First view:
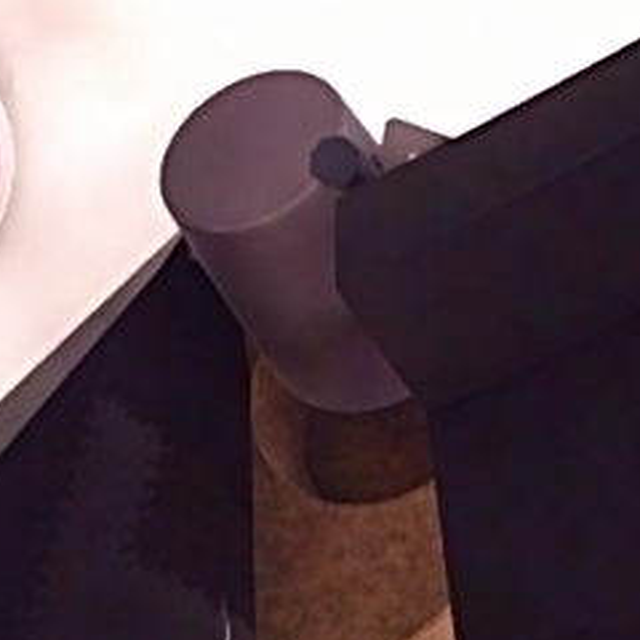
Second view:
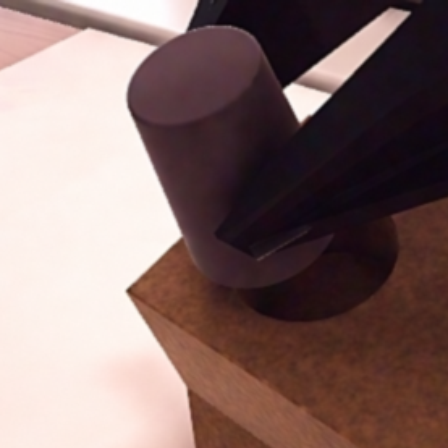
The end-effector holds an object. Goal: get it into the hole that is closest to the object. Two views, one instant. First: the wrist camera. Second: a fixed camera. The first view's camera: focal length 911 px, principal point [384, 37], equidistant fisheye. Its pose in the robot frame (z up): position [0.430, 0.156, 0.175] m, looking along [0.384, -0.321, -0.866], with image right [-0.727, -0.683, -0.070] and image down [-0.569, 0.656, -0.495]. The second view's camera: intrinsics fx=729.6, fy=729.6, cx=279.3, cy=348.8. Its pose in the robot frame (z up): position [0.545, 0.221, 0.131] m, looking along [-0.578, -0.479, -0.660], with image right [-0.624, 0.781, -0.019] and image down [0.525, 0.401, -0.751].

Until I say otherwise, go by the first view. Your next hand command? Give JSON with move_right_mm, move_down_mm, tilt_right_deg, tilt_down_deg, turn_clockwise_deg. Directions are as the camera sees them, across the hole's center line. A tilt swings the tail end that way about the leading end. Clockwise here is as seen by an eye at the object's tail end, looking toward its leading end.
{"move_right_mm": -2.9, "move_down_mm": 7.6, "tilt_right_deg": 2, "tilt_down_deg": 4, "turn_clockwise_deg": 0}
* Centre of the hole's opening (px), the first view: [363, 385]
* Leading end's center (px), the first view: [366, 308]
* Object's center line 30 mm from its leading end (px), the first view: [267, 171]
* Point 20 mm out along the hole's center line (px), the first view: [308, 325]
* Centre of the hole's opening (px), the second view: [311, 250]
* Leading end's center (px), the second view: [262, 223]
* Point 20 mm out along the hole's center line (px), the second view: [290, 173]
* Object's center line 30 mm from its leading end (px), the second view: [203, 98]
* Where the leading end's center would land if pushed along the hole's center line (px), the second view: [271, 250]
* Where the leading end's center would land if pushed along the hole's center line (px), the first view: [384, 331]

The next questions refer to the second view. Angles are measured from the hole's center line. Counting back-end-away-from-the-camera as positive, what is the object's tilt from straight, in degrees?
-2 degrees

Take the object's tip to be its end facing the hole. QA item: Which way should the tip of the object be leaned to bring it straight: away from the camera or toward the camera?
The tip should be leaned 2° toward the camera.
